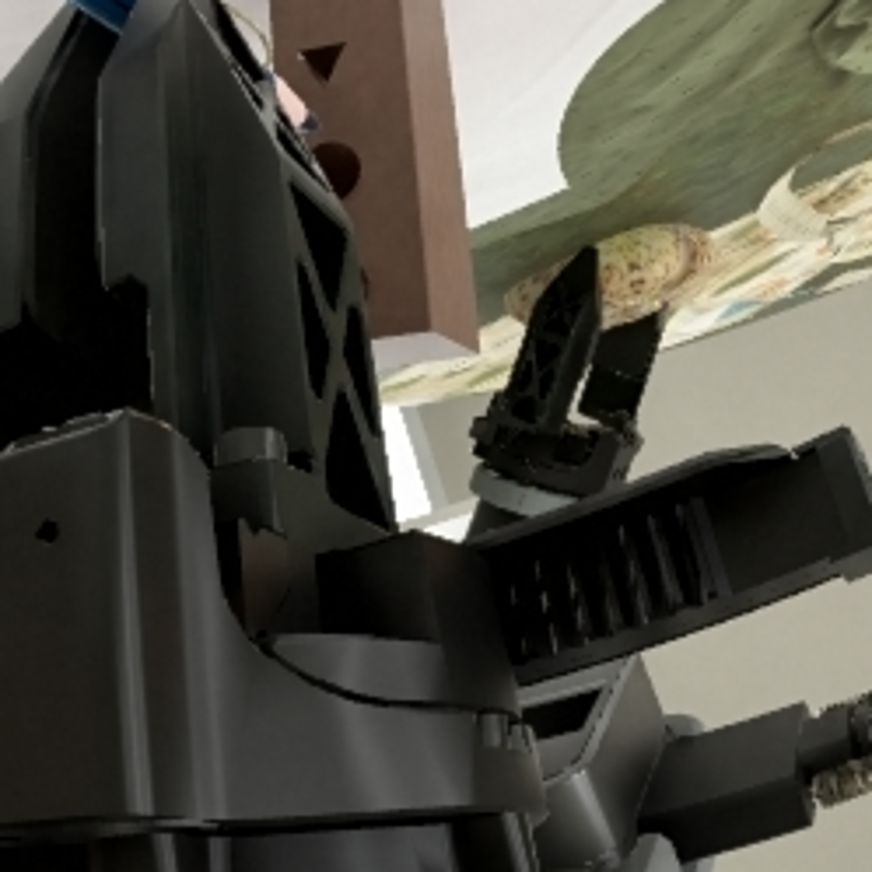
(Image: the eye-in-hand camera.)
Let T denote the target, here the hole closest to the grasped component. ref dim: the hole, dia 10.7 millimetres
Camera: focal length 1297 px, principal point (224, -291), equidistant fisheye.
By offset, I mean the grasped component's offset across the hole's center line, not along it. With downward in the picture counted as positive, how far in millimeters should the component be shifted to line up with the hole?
+3.2 mm

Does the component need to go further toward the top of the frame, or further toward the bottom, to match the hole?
Further toward the bottom

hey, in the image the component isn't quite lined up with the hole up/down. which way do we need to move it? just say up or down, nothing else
down

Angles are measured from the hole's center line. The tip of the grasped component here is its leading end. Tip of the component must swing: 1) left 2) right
1

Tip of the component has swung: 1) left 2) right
2

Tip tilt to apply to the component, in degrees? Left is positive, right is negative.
+4°

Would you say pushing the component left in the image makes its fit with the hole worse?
No

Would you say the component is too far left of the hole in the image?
No

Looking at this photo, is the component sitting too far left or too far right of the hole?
It's sitting too far right.
